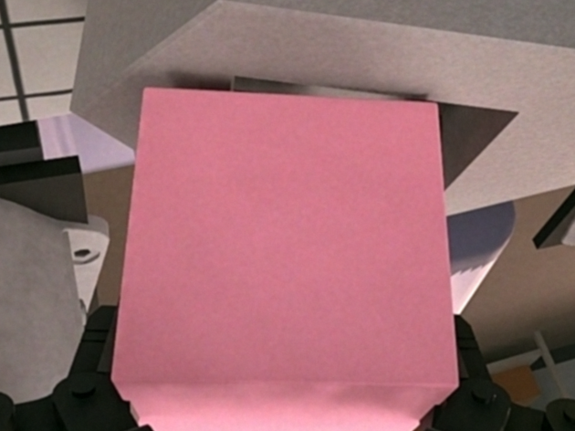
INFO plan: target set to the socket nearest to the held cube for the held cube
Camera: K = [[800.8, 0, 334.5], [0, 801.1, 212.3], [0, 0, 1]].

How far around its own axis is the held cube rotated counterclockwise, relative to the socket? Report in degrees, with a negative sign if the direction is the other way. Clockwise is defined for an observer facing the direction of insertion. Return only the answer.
3

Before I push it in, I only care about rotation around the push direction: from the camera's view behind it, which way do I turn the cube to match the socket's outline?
Clockwise

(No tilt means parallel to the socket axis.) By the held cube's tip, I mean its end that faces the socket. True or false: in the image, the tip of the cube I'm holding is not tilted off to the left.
False

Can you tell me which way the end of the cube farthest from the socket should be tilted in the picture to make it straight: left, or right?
Left

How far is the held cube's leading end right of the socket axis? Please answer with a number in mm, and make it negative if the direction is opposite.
-19

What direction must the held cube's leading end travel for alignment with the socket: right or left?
Right

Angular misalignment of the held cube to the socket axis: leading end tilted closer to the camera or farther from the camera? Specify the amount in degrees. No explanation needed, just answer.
9° farther

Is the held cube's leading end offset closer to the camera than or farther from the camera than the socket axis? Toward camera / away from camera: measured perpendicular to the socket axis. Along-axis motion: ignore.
Closer

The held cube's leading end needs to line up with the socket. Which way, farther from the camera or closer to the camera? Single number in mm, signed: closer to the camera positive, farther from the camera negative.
-7
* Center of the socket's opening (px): (353, 146)
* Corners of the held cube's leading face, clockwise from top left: (143, 85), (438, 101), (389, 223), (167, 214)
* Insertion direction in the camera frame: [0.06, -0.96, 0.28]
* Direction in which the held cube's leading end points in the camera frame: [-0.01, -0.90, 0.43]
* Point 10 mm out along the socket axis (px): (351, 178)
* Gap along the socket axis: 10 mm
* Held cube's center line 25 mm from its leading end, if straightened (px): (278, 252)
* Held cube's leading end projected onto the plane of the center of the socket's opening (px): (288, 131)
